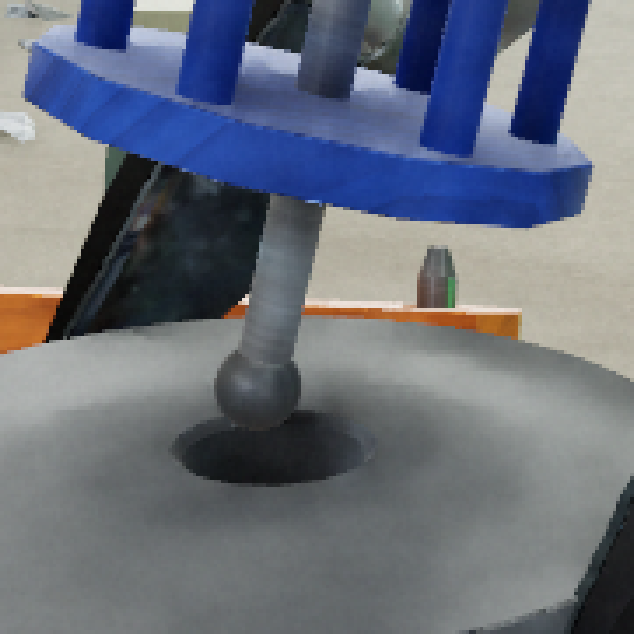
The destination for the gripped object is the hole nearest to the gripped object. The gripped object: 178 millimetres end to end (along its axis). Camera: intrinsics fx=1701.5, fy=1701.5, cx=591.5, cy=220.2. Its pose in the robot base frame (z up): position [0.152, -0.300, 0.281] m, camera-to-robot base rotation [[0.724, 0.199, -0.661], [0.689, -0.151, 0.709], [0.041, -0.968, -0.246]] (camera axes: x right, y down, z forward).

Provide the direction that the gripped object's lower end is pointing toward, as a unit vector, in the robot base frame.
[-0.10, -0.18, -0.98]
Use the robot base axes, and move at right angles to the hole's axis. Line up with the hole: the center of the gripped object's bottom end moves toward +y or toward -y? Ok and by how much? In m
0.0004 m +y
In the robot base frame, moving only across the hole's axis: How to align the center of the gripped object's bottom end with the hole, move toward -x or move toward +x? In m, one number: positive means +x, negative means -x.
0.0033
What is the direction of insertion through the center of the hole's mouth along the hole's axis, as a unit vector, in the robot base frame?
[0.00, 0.00, -1.00]
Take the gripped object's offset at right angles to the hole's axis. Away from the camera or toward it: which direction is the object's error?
Away from the camera.
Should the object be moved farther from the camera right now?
No
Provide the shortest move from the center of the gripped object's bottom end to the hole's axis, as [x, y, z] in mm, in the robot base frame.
[3.3, 0.4, 0.0]
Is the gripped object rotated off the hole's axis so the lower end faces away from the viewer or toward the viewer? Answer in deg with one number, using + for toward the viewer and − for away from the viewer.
2
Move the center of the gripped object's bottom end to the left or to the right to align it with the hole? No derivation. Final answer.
right
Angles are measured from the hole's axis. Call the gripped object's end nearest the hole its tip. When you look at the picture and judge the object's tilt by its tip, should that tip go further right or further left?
The tip should go further right.
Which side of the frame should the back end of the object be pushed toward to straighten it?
Left
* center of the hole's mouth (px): (274, 446)
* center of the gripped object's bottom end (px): (249, 426)
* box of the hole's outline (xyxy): [176, 412, 369, 483]
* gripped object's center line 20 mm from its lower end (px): (294, 220)
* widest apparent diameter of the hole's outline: 193 px
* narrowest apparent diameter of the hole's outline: 71 px
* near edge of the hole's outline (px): (275, 484)
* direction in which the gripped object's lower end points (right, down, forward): [-0.24, 0.96, 0.18]
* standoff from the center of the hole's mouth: 0.0010 m
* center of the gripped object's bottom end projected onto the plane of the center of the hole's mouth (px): (249, 437)
